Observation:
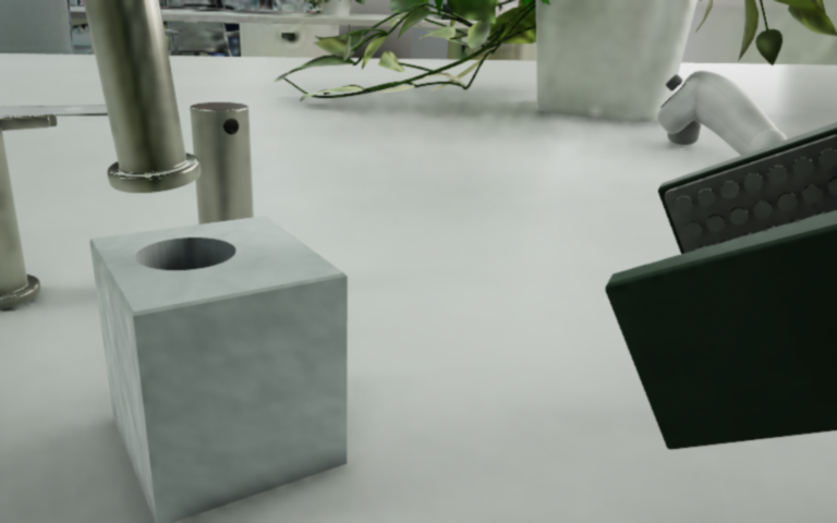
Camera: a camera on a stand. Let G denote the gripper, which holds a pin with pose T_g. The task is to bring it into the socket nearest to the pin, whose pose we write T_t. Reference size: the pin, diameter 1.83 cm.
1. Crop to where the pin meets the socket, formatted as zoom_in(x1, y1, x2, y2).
zoom_in(0, 0, 460, 460)
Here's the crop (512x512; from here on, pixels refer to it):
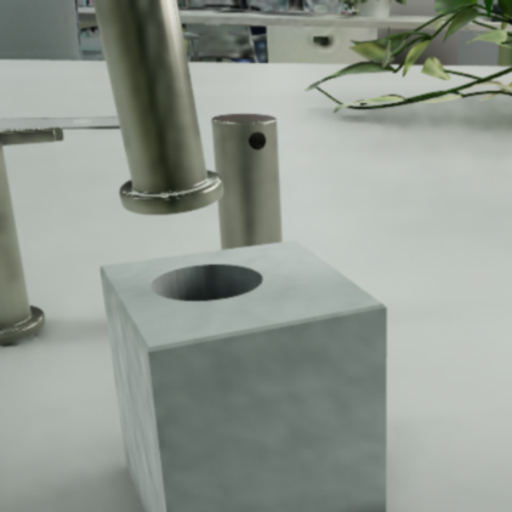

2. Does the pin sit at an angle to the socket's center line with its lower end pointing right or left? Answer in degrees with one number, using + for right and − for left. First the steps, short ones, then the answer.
Lower end at [174, 199]
30 mm back along its center line: [142, 34]
If it were straight, that would be at [158, 33]
The difference has a component of 16.0 px left
At about 6.14 px/mm, that's 16.0 / 6.14 = 2.6 mm
Its upper end leans asin(2.6 / 30) = 5° that way, so its lower end points right
Answer: 5

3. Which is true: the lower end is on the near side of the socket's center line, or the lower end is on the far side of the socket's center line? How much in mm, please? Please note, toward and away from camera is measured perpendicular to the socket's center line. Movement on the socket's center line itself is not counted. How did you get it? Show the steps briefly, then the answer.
Lower end at [174, 199], socket at [207, 281]
Gap along the axis ≈ 17.4 mm
Pushed straight in, it lands at [182, 285]
Its miss has a component of 2.3 px to the near side
Scale that way ≈ 1.69 px/mm
Offset = 2.3 / 1.69 = 1.4 mm
Answer: near side, 1.4 mm

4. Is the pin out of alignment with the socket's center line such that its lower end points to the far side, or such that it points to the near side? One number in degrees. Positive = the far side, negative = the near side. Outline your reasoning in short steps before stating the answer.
If it were straight, the pin would be seen about 76° from end-on
It's seen about 73° from end-on
Its upper end leans 76 - 73 = 3° to the near side, so its lower end points to the far side
Answer: 3

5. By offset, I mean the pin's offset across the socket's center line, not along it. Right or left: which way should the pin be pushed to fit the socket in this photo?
It should be pushed to the right.

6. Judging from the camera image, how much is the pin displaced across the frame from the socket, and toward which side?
4.8 mm toward the left

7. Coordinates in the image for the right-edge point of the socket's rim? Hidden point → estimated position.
[262, 277]

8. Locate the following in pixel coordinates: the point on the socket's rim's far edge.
[205, 264]

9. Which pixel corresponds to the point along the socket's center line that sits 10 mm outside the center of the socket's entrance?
[203, 233]

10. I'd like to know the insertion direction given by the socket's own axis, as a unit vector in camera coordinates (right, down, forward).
[-0.04, 0.94, 0.35]

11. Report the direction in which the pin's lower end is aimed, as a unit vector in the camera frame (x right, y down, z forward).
[0.02, 0.90, 0.43]

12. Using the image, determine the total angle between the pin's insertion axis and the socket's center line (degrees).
6°
